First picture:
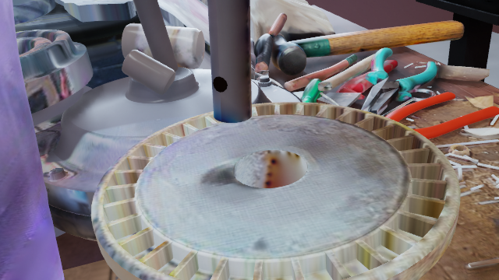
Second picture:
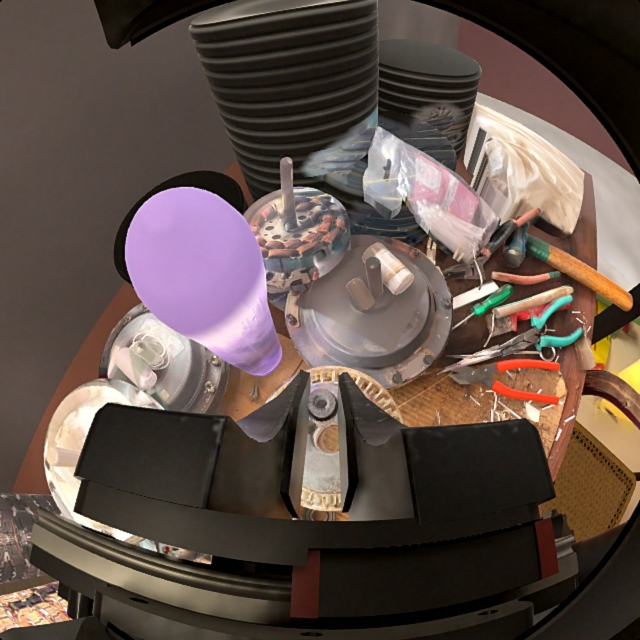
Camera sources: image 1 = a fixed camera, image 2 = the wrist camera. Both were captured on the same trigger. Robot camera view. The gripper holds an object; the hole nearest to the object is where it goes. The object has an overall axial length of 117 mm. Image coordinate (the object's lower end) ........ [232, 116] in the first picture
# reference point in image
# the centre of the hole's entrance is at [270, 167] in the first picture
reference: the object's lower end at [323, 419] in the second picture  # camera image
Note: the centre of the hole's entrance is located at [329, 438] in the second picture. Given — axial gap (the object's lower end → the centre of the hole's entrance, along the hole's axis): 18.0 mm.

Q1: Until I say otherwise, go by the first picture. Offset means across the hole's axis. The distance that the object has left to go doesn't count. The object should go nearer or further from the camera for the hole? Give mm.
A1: Nearer, 8.6 mm.

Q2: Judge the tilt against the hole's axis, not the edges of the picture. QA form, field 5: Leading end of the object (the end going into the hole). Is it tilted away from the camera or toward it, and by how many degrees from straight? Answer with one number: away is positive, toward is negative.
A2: -2°

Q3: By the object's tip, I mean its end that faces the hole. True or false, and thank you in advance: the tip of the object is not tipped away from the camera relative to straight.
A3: True

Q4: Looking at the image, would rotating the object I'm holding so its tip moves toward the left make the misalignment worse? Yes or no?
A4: Yes

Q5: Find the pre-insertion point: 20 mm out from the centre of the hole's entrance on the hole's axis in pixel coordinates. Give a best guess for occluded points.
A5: [266, 117]

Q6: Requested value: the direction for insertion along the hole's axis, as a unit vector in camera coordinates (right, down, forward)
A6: [0.09, 0.89, 0.45]

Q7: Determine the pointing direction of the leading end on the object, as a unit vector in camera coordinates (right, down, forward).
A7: [0.02, 0.91, 0.41]

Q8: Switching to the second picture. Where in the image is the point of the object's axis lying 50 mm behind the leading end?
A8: [322, 414]

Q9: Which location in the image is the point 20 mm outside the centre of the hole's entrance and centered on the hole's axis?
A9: [327, 437]

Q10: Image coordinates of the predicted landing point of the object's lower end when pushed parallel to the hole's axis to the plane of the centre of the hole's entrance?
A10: [325, 421]

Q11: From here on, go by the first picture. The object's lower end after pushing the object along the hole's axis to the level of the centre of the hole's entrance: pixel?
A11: [237, 159]

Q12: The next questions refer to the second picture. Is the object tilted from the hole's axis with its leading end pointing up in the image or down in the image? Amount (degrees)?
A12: up, 1°

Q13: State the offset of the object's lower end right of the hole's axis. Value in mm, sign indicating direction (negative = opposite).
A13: -3.1

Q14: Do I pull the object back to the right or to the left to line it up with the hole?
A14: right
